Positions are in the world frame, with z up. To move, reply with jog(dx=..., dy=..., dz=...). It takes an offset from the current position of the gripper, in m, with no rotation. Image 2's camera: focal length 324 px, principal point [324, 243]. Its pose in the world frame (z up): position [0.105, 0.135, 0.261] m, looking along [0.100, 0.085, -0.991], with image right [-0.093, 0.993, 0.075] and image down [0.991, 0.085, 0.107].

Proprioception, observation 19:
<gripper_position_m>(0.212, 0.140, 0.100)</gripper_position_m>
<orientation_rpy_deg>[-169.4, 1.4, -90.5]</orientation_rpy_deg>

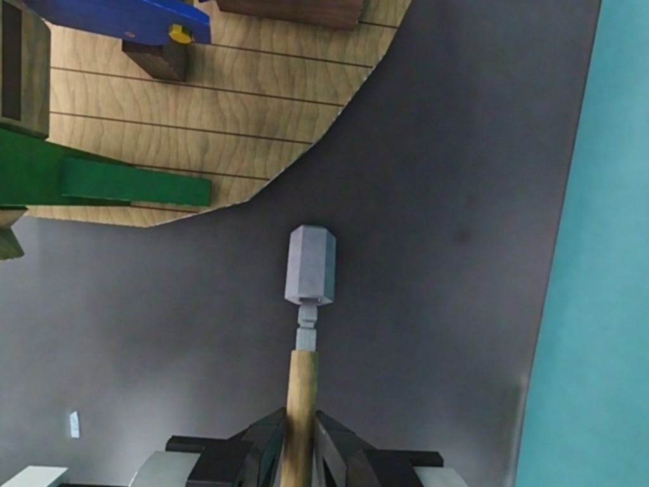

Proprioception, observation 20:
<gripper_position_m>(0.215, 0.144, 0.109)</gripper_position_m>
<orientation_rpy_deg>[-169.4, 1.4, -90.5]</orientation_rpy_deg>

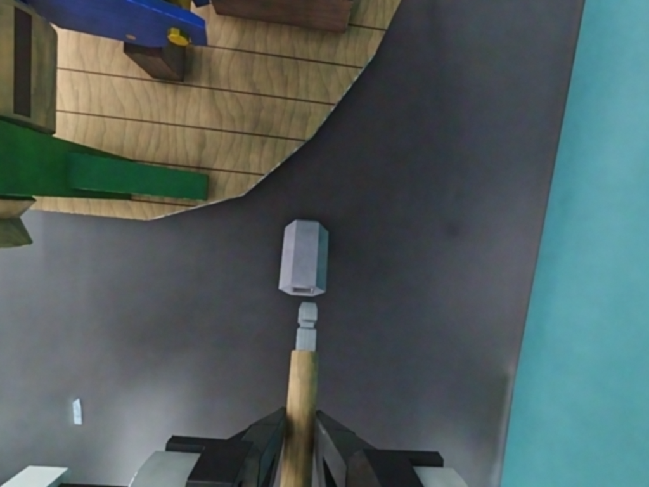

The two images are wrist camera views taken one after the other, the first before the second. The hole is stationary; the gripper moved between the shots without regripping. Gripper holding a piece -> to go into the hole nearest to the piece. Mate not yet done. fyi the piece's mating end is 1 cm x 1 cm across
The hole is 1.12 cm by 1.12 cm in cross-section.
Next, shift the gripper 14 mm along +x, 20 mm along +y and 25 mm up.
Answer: jog(dx=0.014, dy=0.020, dz=0.025)
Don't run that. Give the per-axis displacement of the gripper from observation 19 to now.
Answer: (0.003, 0.004, 0.009)
